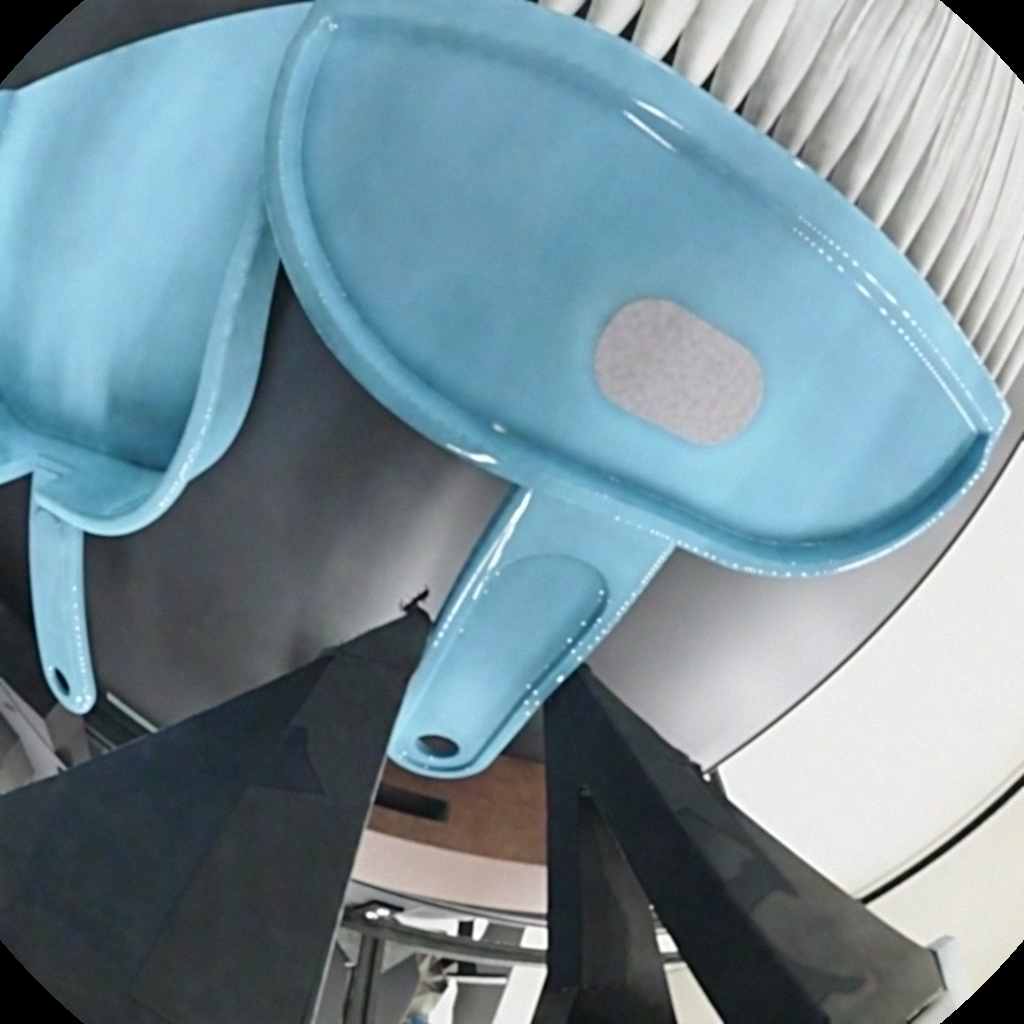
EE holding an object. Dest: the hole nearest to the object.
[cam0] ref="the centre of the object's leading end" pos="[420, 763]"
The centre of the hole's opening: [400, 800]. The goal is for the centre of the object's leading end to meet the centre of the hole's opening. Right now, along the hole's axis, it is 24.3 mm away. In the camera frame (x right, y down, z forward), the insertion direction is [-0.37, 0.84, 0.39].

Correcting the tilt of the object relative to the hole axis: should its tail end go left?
yes
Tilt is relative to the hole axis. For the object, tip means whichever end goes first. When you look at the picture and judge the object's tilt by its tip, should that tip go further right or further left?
The tip should go further right.
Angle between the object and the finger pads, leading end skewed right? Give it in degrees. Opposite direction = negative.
-1
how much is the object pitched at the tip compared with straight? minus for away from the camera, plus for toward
-4°
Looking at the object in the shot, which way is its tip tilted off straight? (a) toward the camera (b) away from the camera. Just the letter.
b
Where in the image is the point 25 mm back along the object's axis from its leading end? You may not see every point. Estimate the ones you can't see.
[454, 719]
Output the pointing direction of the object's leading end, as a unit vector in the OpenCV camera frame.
[-0.44, 0.77, 0.46]
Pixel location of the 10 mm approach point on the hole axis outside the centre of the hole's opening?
[408, 786]
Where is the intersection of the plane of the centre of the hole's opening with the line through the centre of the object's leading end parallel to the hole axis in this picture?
[400, 801]
